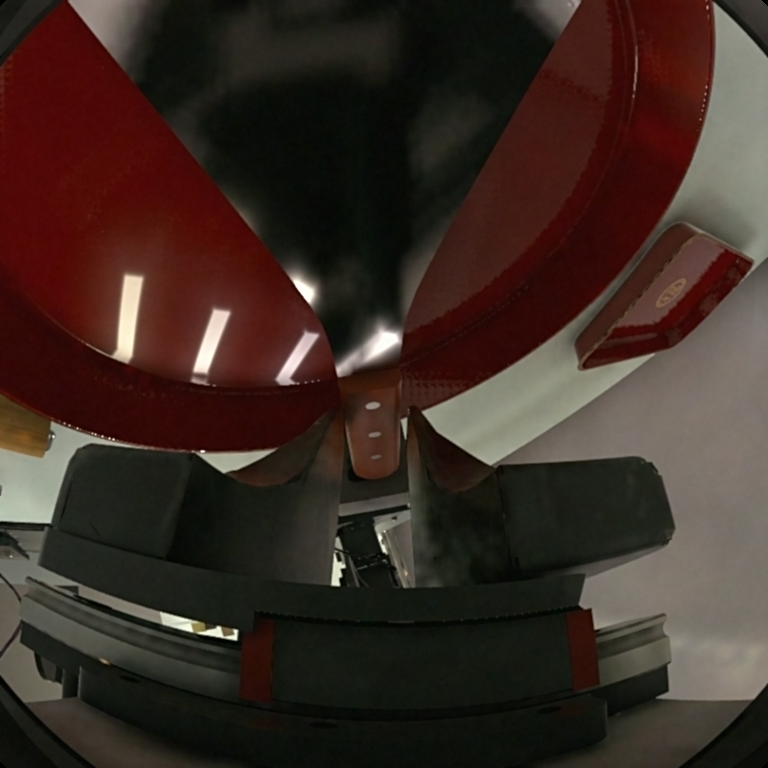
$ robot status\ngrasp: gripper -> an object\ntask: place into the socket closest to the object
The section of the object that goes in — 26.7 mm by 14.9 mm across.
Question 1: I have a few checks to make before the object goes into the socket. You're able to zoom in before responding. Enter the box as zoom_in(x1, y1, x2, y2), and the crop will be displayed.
zoom_in(300, 390, 430, 520)
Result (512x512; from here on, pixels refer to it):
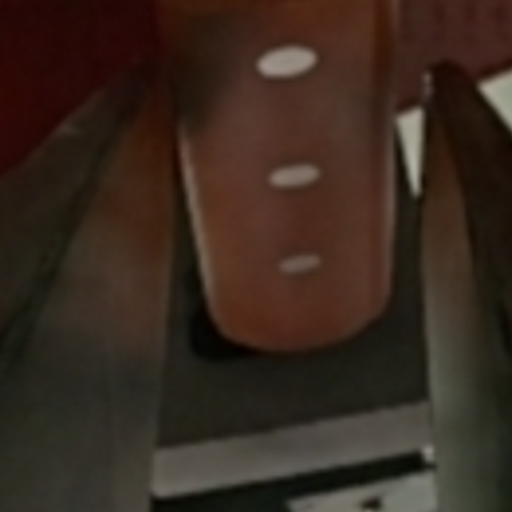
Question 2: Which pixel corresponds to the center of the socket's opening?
[268, 301]
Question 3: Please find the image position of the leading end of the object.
[298, 303]
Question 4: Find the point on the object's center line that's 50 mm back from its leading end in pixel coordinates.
[290, 188]
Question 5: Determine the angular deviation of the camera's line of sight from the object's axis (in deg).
17°
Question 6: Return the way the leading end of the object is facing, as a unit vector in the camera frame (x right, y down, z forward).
[0.00, 0.49, 0.87]
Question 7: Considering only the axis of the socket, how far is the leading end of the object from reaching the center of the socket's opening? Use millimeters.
9 mm
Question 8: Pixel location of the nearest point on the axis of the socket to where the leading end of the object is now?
[267, 285]
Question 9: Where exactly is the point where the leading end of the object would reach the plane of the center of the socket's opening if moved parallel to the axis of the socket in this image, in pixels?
[299, 318]
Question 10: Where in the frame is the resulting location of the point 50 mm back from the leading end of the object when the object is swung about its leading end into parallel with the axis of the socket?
[294, 189]
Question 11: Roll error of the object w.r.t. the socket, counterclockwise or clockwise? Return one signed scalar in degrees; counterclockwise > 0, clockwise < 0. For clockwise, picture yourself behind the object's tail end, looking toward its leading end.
-2
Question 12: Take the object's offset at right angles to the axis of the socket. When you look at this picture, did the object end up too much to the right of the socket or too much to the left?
right
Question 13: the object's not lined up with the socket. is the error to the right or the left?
to the right
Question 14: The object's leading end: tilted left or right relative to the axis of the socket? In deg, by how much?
Right, 1°
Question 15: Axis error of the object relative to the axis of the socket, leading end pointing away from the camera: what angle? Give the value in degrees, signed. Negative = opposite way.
0
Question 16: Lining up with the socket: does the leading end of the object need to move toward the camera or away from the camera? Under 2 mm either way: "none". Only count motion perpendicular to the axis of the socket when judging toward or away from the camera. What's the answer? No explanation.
Away
